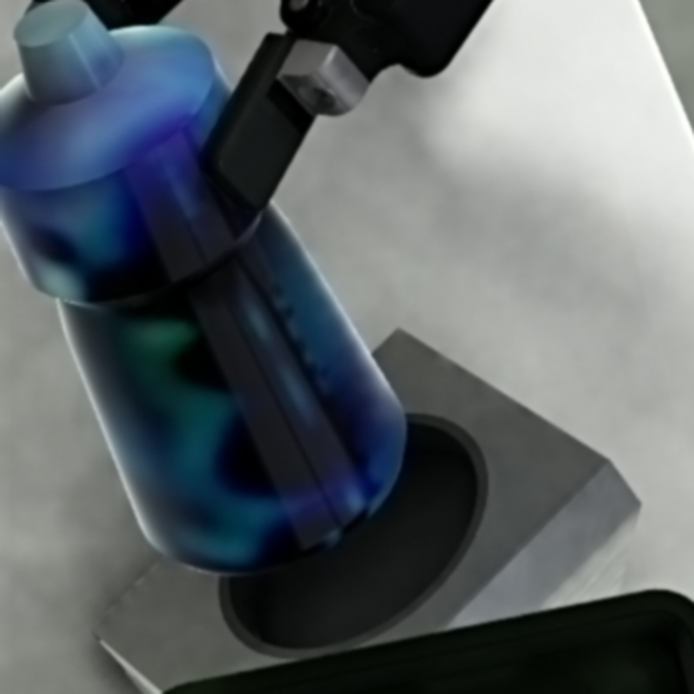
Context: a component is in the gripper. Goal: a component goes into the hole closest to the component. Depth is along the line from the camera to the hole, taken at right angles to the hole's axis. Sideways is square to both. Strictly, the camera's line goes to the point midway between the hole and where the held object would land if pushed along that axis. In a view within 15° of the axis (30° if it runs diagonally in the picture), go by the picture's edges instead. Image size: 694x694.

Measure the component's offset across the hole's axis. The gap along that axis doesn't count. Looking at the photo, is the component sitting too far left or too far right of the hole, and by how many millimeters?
Too far left, 5.8 mm
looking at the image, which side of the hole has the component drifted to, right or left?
left
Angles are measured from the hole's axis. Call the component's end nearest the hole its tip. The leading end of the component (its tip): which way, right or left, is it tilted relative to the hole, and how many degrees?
Left, 10°
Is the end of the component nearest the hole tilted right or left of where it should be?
left
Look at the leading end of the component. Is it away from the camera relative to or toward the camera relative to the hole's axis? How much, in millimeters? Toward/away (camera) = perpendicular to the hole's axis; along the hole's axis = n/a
Away, 7.4 mm
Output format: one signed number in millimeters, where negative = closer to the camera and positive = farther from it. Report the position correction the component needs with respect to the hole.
-7.4
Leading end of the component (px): [279, 481]
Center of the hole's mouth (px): [351, 533]
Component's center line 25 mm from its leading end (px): [243, 410]
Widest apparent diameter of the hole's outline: 285 px
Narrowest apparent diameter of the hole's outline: 177 px
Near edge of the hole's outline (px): [410, 604]
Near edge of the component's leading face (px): [333, 548]
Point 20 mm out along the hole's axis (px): [312, 485]
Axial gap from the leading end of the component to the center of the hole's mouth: 21.9 mm
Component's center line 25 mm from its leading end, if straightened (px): [228, 420]
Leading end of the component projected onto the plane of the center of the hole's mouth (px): [322, 534]
